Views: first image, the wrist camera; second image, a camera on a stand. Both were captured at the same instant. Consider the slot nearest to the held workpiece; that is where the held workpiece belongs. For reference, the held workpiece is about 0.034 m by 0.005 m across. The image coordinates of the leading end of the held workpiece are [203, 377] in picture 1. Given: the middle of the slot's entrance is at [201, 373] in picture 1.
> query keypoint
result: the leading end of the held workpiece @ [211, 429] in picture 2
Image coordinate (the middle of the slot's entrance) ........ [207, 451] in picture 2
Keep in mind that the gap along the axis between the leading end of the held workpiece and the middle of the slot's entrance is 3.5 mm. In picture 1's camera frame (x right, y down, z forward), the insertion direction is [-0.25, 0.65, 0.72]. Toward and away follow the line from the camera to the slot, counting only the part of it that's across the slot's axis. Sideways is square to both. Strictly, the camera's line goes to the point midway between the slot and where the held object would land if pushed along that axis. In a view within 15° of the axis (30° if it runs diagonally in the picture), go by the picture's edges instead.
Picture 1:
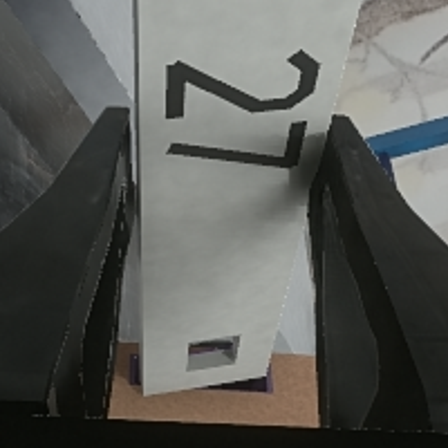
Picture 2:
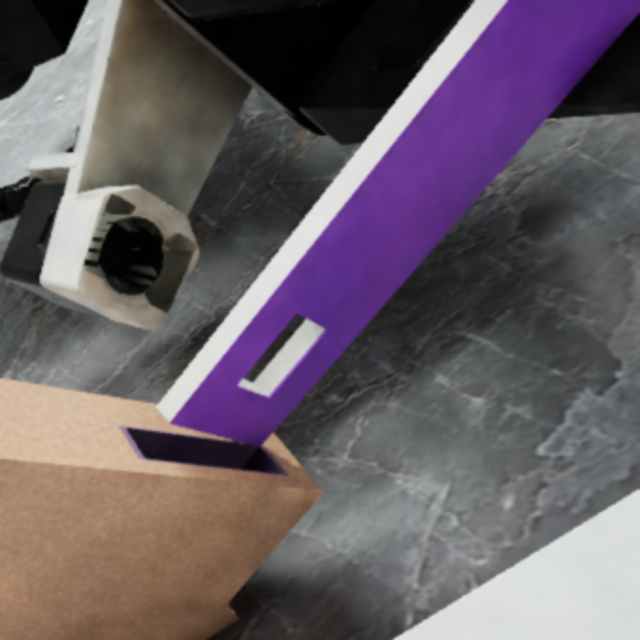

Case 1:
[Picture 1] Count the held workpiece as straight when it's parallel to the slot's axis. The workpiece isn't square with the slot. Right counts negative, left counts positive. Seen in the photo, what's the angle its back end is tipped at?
8°

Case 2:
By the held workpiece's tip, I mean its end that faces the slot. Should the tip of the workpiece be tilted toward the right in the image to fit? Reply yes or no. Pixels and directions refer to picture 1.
no

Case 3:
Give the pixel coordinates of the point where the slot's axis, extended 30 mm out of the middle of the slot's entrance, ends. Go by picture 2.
[295, 331]

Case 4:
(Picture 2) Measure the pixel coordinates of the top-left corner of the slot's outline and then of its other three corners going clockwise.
[125, 427], [260, 446], [283, 474], [145, 458]

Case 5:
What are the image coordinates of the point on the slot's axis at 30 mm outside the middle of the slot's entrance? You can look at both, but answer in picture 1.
[228, 318]

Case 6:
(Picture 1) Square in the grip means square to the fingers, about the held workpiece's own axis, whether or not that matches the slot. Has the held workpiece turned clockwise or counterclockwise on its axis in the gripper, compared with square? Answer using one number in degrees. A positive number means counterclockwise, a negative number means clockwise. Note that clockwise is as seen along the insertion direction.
12

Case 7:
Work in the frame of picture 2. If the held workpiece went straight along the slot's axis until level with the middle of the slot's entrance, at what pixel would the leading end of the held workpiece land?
[202, 441]

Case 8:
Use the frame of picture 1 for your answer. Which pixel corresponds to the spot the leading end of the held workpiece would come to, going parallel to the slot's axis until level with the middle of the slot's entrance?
[200, 383]

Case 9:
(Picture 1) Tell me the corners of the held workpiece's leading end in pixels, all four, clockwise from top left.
[140, 379], [261, 359], [265, 376], [142, 396]

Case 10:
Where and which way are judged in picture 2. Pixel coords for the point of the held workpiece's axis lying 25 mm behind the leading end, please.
[293, 330]

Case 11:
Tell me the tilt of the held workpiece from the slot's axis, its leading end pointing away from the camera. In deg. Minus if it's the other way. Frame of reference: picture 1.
7

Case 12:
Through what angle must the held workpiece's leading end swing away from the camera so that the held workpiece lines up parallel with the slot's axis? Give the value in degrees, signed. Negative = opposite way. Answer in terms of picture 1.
-7

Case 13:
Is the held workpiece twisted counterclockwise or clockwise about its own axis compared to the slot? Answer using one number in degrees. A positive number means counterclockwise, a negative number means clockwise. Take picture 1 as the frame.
9

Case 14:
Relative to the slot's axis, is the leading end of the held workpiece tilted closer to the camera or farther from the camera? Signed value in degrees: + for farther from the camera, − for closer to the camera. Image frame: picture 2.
-10
